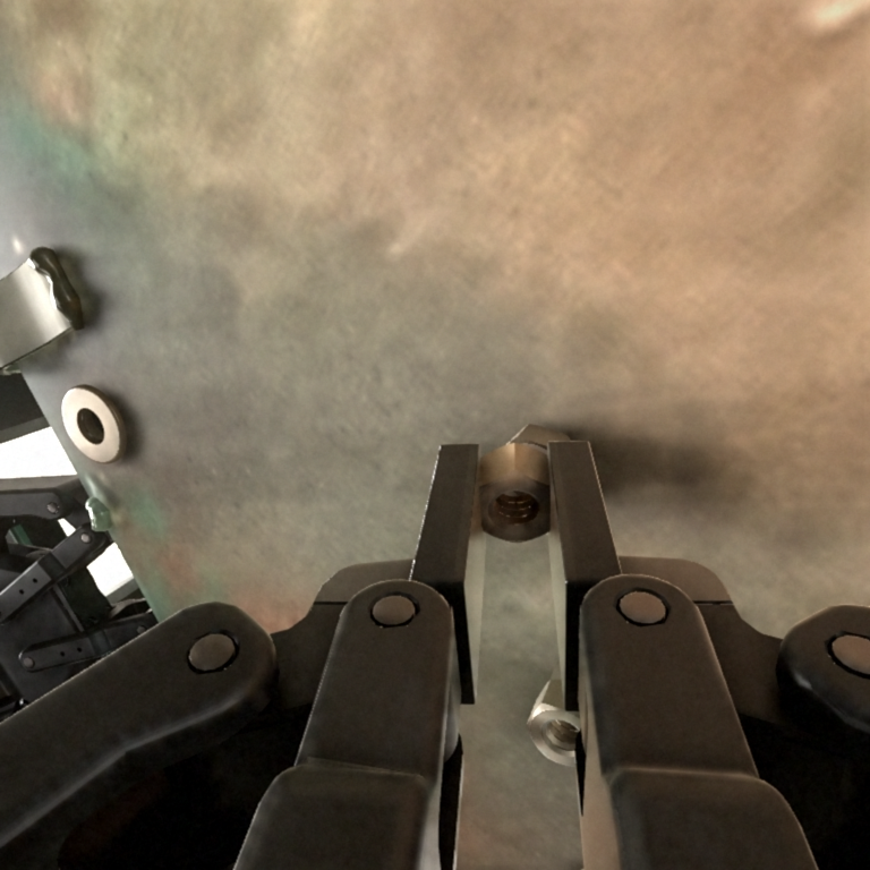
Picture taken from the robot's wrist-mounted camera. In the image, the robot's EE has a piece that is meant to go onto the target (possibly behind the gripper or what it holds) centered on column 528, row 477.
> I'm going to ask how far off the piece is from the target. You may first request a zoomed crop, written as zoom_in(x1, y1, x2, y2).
zoom_in(440, 340, 650, 550)
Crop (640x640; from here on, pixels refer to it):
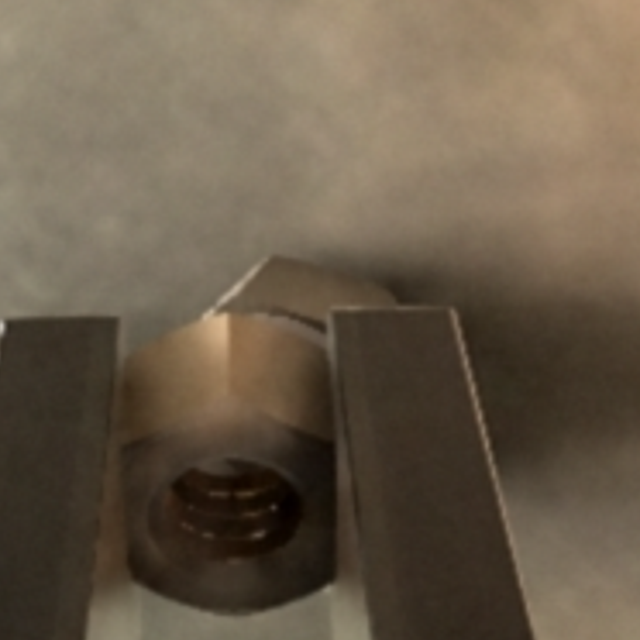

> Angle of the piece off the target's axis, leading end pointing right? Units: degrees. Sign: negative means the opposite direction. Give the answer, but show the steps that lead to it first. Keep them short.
Leading end at (231, 418)
10 mm back along its center line: (231, 536)
If it were straight, that would be at (173, 491)
The difference has a component of 56.9 px right
At about 18.12 px/mm, that's 56.9 / 18.12 = 3.1 mm
Its tail end leans asin(3.1 / 10) = 18° that way, so its leading end points left
So: -18

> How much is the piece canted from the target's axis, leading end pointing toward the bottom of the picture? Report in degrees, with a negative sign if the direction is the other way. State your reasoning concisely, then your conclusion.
Leading end at (231, 418)
10 mm back along its center line: (231, 536)
If it were straight, that would be at (173, 491)
The difference has a component of 40.0 px toward the bottom of the picture
At about 16.55 px/mm, that's 40.0 / 16.55 = 2.4 mm
Its tail end leans asin(2.4 / 10) = 14° that way, so its leading end points toward the top of the picture
So: -14

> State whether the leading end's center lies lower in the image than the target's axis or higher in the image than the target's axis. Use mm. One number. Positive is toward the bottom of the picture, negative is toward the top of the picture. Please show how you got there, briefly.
Leading end at (231, 418), target at (271, 416)
Gap along the axis ≈ 8.2 mm
Pushed straight on, it lands at (272, 365)
Its miss has a component of 50.5 px toward the top of the picture
Scale that way ≈ 14.74 px/mm
Offset = 50.5 / 14.74 = 3.4 mm
So: -3.4
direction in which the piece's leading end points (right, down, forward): [0.10, -0.58, 0.81]
